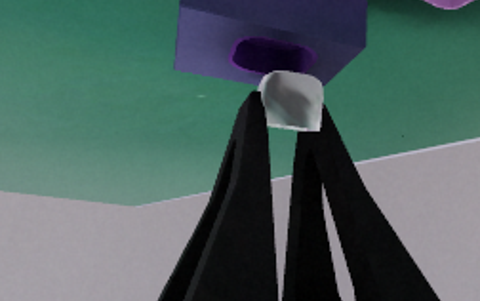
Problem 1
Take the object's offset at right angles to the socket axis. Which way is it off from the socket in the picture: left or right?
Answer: Right
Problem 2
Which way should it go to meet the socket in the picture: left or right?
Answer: Left
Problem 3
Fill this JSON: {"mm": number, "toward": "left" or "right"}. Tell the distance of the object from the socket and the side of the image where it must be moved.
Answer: {"mm": 7, "toward": "left"}
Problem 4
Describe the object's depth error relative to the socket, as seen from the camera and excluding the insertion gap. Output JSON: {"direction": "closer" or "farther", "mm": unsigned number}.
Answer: {"direction": "farther", "mm": 6}
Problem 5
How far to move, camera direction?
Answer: 6 mm toward the camera.
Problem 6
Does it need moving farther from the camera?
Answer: No.
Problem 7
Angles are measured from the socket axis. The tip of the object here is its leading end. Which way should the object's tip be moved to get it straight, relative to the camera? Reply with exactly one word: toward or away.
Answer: away
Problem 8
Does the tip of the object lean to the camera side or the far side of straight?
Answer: It leans to the camera side, by 13°.
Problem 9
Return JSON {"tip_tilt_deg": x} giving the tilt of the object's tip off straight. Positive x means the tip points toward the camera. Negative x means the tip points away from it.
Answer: {"tip_tilt_deg": 13}
